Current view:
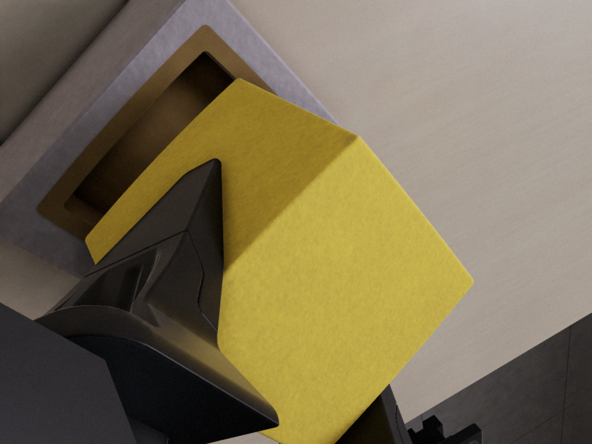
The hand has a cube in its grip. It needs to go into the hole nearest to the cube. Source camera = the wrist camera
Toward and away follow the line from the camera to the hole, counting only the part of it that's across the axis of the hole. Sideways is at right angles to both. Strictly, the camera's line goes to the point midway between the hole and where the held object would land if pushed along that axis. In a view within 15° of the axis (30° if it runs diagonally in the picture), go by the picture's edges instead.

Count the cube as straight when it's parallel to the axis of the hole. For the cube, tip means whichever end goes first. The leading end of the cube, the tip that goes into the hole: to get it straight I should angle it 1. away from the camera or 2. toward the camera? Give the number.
2
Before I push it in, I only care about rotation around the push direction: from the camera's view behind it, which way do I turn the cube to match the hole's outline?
Counterclockwise
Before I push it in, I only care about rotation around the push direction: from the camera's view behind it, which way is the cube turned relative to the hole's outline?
Clockwise
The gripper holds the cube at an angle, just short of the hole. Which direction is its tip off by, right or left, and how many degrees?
Left, 4.7 degrees
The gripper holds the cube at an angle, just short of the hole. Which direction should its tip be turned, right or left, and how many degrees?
Right, 4.7 degrees
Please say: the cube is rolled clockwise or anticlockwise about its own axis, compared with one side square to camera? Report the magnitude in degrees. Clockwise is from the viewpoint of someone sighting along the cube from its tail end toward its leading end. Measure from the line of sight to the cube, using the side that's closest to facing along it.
anticlockwise, 2.5°
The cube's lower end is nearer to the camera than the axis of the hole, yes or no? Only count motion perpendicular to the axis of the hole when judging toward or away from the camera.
no
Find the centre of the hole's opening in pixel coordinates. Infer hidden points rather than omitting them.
[207, 187]
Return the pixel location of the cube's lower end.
[231, 219]
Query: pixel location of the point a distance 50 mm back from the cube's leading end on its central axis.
[315, 302]
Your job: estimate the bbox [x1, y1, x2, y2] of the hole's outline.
[58, 44, 330, 300]
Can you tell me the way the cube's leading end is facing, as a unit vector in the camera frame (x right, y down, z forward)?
[-0.48, -0.38, 0.79]
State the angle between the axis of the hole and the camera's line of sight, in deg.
30.1°
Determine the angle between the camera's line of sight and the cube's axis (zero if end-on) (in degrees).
32.7°
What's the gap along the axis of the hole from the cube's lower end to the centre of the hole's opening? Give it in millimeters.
16.7 mm
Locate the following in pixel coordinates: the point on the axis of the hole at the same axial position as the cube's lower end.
[224, 210]
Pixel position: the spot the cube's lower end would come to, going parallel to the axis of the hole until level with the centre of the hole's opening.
[214, 196]
